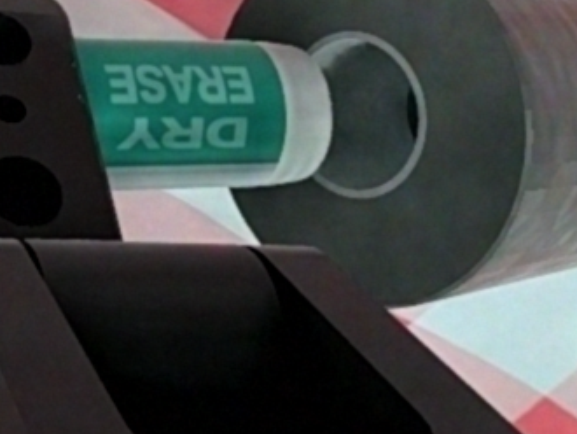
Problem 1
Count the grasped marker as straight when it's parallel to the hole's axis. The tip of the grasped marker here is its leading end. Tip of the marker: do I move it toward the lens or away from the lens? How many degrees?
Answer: Away from the lens, 22°

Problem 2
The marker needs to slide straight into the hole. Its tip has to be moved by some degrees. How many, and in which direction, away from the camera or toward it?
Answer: 22 degrees, away from the camera.

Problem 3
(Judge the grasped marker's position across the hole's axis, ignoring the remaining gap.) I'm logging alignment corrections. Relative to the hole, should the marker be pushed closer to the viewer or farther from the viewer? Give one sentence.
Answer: It should be pushed closer to the viewer.

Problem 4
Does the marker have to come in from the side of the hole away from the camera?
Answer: Yes

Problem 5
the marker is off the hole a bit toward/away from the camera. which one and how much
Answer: away, 4.6 mm
